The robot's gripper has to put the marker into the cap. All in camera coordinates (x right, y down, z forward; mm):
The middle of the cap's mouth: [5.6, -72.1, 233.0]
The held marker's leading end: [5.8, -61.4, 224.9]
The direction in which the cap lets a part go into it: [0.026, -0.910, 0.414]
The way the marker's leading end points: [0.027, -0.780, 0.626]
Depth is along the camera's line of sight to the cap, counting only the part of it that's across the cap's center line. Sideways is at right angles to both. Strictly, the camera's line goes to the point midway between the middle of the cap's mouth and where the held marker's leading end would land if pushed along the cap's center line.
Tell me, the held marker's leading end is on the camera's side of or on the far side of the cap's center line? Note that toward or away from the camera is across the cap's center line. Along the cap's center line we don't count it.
camera's side
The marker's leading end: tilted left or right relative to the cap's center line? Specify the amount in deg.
0°
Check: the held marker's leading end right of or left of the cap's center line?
right
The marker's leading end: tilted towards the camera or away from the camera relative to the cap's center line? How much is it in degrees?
14° away
